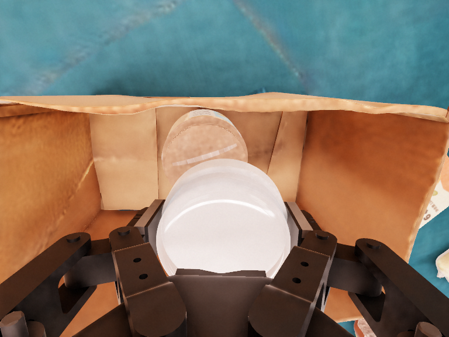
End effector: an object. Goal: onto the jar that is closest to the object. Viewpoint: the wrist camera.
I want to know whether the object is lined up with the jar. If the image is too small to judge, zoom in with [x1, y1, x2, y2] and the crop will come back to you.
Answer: [110, 117, 330, 337]
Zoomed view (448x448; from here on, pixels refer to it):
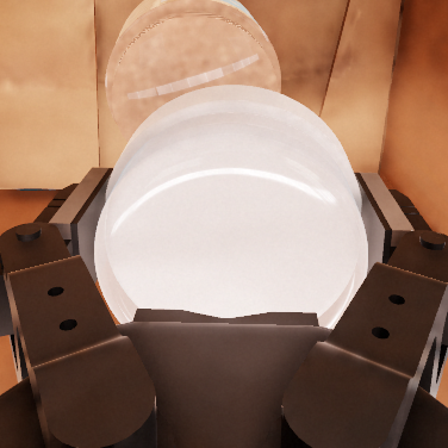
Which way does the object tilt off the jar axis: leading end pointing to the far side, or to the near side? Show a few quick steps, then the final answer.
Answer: If it were straight, the object would be seen about 31° from end-on
It's seen about 29° from end-on
Its rear end leans 31 - 29 = 2° to the near side, so its leading end points to the far side
So: far side
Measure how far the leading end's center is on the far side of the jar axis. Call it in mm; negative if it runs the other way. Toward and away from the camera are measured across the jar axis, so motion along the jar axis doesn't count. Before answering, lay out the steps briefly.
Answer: Leading end at [234, 197], jar at [196, 100]
Gap along the axis ≈ 44.1 mm
Pushed straight on, it lands at [221, 137]
Its miss has a component of 41.4 px to the far side
Scale that way ≈ 2.48 px/mm
Offset = 41.4 / 2.48 = 16.7 mm
So: 16.7
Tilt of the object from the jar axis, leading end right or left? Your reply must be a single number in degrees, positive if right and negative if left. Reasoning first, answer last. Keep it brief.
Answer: Leading end at [234, 197]
30 mm back along its center line: [230, 259]
If it were straight, that would be at [247, 261]
The difference has a component of 16.5 px left
At about 4.1 px/mm, that's 16.5 / 4.1 = 4.0 mm
Its rear end leans asin(4.0 / 30) = 8° that way, so its leading end points right
So: 8
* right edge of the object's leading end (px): [353, 184]
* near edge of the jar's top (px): [181, 17]
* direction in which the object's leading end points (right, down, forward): [0.03, -0.33, 0.94]
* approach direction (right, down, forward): [-0.11, -0.35, 0.93]
